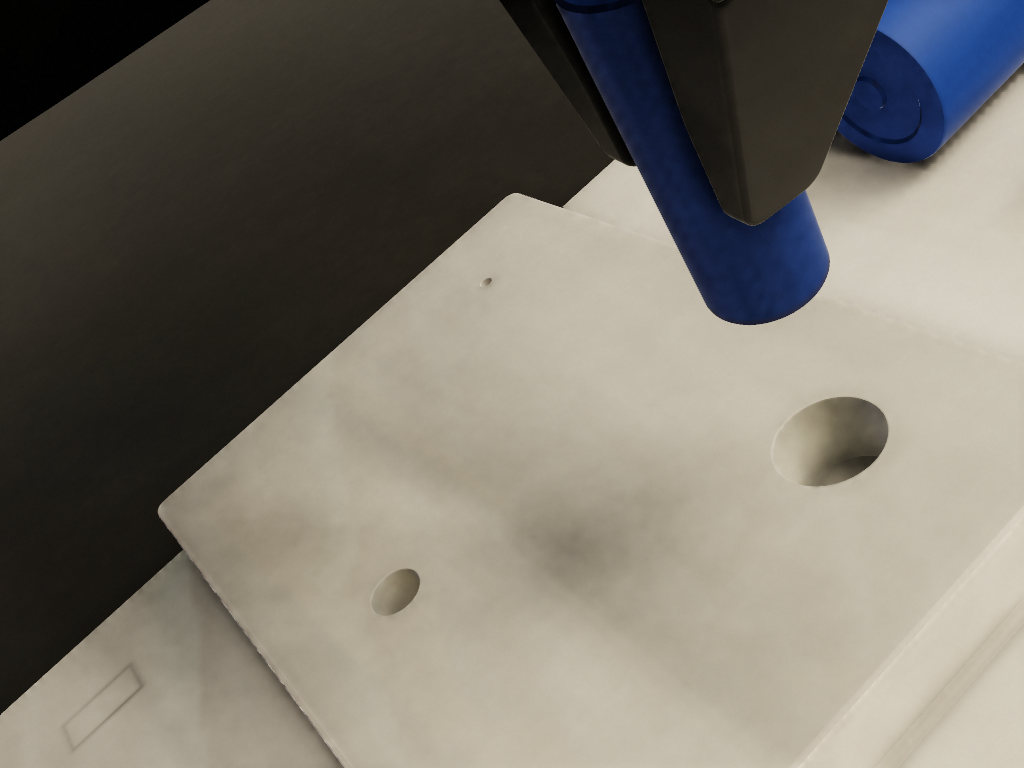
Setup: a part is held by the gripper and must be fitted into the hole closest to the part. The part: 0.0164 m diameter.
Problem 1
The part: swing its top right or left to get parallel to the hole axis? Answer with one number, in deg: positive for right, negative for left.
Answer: -1
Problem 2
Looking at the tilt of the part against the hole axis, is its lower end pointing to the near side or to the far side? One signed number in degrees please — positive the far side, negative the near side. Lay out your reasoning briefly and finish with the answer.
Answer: Lower end at (765, 276)
10 mm back along its center line: (742, 222)
If it were straight, that would be at (737, 216)
The difference has a component of 7.2 px to the near side
At about 4.55 px/mm, that's 7.2 / 4.55 = 1.6 mm
Its top leans asin(1.6 / 10) = 9° that way, so its lower end points to the far side
=> 9
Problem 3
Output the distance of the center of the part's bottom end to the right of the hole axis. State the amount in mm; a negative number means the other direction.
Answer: 1.7
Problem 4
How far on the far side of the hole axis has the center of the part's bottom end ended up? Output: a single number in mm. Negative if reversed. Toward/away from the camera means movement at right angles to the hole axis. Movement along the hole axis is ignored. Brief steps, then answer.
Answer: Lower end at (765, 276), hole at (828, 439)
Gap along the axis ≈ 33.2 mm
Pushed straight in, it lands at (845, 446)
Its miss has a component of 12.8 px to the near side
Scale that way ≈ 4.98 px/mm
Offset = 12.8 / 4.98 = 2.6 mm
=> -2.6
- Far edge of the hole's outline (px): (811, 403)
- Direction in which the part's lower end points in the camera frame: [0.43, 0.58, 0.69]
